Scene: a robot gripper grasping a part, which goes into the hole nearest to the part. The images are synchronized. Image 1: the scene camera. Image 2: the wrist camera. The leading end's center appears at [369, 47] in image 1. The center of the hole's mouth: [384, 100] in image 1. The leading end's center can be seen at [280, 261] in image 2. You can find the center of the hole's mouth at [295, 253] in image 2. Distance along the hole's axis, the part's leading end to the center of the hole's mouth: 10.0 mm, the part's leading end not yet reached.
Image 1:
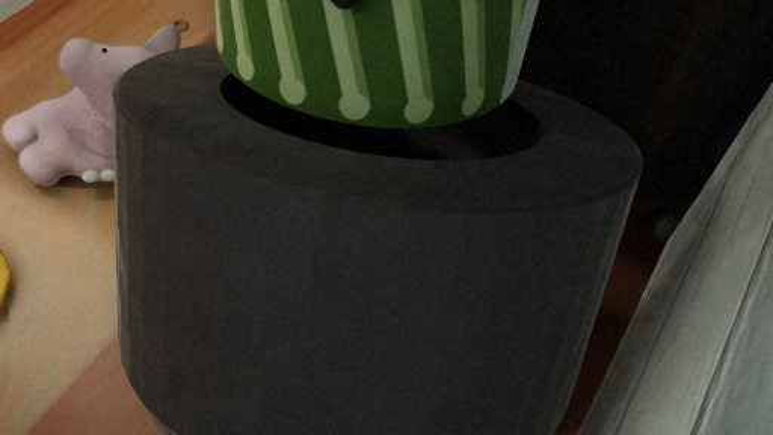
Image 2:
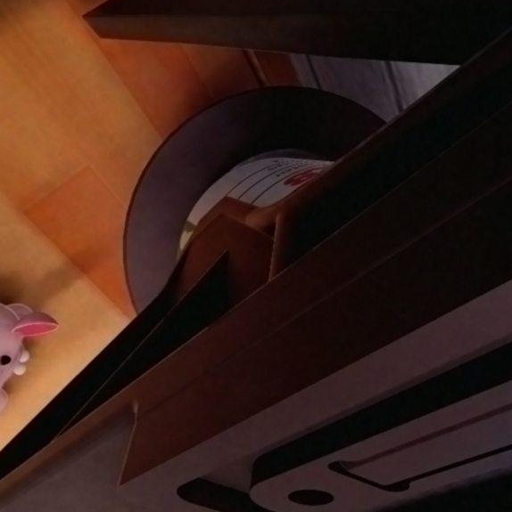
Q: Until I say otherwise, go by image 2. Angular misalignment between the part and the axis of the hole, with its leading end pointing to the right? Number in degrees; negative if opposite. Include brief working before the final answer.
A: Leading end at [280, 261]
10 mm back along its center line: [292, 268]
If it were straight, that would be at [285, 264]
The difference has a component of 7.2 px to the right
At about 3.27 px/mm, that's 7.2 / 3.27 = 2.2 mm
Its rear end leans asin(2.2 / 10) = 13° that way, so its leading end points to the left
So: -13

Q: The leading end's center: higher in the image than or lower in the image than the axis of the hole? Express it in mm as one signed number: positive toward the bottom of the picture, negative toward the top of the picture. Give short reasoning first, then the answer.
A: Leading end at [280, 261], hole at [295, 253]
Gap along the axis ≈ 10.0 mm
Pushed straight in, it lands at [275, 258]
Its miss has a component of 5.4 px toward the bottom of the picture
Scale that way ≈ 2.94 px/mm
Offset = 5.4 / 2.94 = 1.8 mm
So: +1.8

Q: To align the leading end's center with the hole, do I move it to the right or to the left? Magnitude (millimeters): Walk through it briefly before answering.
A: Leading end at [280, 261], hole at [295, 253]
Gap along the axis ≈ 10.0 mm
Pushed straight in, it lands at [275, 258]
Its miss has a component of 19.5 px to the left
Scale that way ≈ 2.92 px/mm
Offset = 19.5 / 2.92 = 6.7 mm
So: Right, 6.7 mm

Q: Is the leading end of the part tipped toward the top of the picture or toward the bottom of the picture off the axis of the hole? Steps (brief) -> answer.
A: Leading end at [280, 261]
10 mm back along its center line: [292, 268]
If it were straight, that would be at [285, 264]
The difference has a component of 3.7 px toward the bottom of the picture
At about 3.28 px/mm, that's 3.7 / 3.28 = 1.1 mm
Its rear end leans asin(1.1 / 10) = 6° that way, so its leading end points toward the top of the picture
So: Up
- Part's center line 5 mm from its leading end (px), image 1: [372, 25]
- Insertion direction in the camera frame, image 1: [-0.14, 0.90, 0.42]
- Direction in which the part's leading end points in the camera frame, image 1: [-0.13, 0.77, 0.63]
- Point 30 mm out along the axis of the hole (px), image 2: [314, 261]
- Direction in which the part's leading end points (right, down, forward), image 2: [-0.45, -0.21, 0.87]
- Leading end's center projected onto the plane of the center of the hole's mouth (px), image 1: [363, 91]
